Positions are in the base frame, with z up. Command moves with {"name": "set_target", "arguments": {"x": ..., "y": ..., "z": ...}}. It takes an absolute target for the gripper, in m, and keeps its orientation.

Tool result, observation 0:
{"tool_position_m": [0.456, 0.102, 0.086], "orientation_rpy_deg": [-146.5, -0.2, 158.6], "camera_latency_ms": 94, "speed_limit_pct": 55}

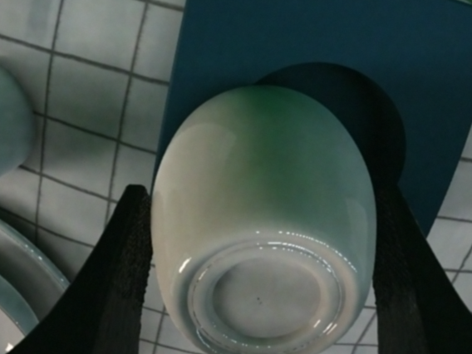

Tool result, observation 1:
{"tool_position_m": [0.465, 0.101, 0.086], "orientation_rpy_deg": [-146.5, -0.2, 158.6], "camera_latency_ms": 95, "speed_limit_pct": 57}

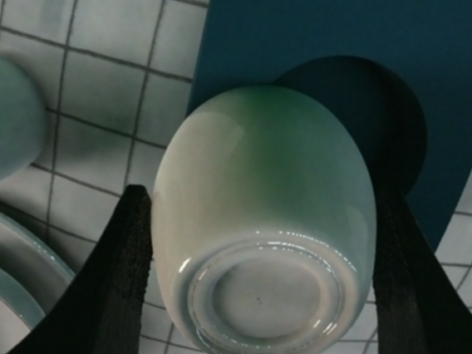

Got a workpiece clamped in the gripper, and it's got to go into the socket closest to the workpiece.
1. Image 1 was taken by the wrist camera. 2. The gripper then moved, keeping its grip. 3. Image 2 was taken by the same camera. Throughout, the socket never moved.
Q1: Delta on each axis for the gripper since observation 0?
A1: [0.009, -0.001, 0.000]
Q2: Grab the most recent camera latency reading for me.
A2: 95 ms
